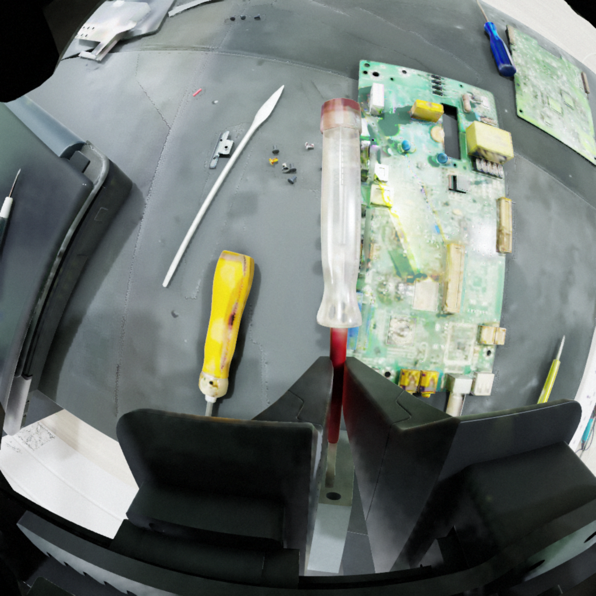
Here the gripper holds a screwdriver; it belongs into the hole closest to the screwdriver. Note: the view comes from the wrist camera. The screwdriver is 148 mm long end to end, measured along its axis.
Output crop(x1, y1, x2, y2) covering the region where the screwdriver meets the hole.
crop(260, 430, 380, 550)
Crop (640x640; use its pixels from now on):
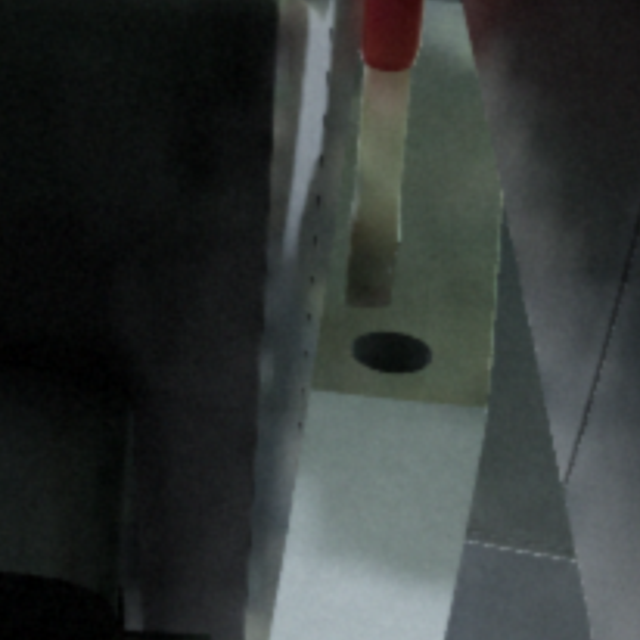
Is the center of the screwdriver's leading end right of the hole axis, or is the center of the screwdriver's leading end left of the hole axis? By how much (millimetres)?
2.2 mm left
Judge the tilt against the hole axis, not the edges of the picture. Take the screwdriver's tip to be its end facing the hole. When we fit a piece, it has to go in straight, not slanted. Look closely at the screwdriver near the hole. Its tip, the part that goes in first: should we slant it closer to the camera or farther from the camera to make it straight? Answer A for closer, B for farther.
A
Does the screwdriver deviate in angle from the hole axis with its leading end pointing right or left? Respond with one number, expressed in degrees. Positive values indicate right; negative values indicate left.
1.1
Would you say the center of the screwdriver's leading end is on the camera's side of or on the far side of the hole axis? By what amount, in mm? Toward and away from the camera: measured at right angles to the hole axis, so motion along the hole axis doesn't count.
3.3 mm to the far side
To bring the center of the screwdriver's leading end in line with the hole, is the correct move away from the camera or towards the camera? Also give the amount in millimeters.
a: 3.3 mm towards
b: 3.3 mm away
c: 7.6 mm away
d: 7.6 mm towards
a
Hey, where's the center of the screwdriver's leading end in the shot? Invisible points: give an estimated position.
[367, 306]
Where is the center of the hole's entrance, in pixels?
[391, 352]
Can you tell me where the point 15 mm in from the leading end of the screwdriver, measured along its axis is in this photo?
[381, 147]
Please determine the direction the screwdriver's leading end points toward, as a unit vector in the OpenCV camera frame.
[-0.03, 1.00, 0.05]
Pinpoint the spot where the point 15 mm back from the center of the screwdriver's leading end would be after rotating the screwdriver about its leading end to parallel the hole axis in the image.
[386, 142]
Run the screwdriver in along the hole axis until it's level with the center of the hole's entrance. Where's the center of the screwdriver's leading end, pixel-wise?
[364, 324]
